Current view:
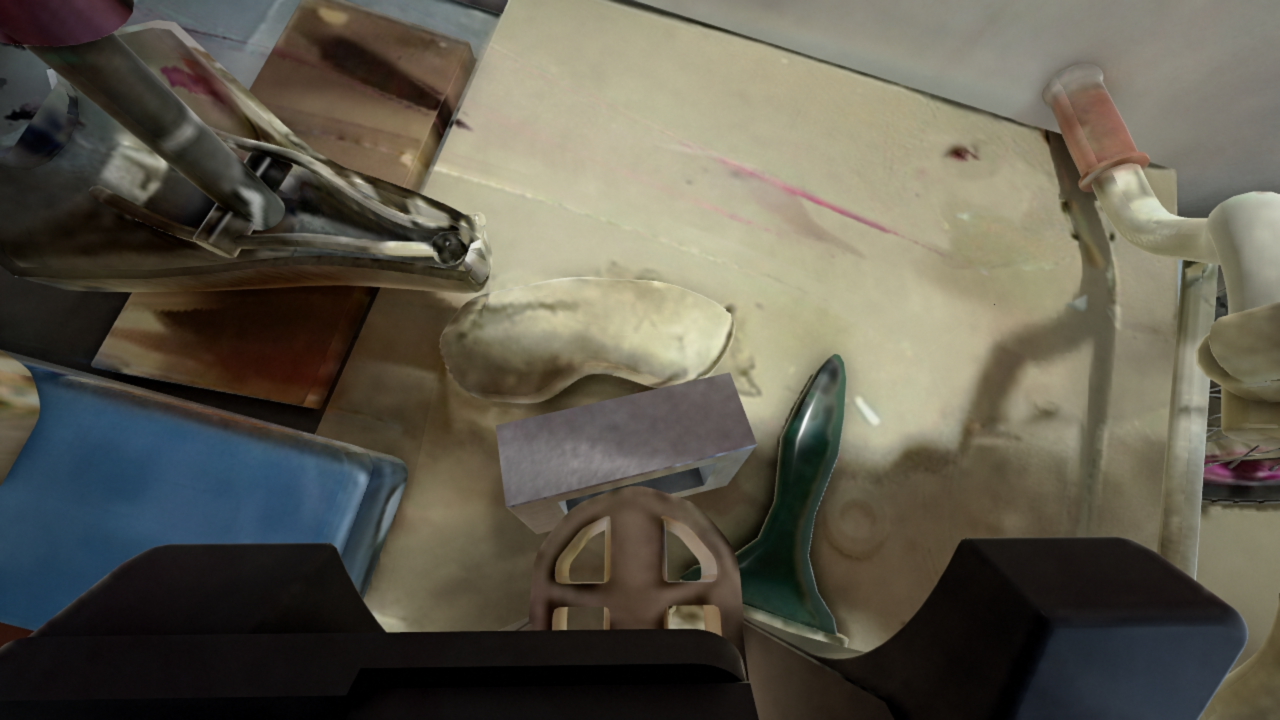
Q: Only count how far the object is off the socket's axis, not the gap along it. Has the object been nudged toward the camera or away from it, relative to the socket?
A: Toward it
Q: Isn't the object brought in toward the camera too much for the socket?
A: Yes
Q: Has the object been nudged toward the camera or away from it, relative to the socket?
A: Toward it
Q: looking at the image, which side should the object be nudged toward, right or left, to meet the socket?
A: right
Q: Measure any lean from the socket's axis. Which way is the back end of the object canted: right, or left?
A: It's canted left.
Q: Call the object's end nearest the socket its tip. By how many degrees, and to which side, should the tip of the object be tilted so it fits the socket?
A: 13.8° to the left
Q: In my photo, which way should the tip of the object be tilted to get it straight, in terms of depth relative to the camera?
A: Away from the camera
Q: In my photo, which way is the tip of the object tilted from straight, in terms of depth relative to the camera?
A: Toward the camera
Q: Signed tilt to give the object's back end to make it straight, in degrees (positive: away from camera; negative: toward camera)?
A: -2.8°
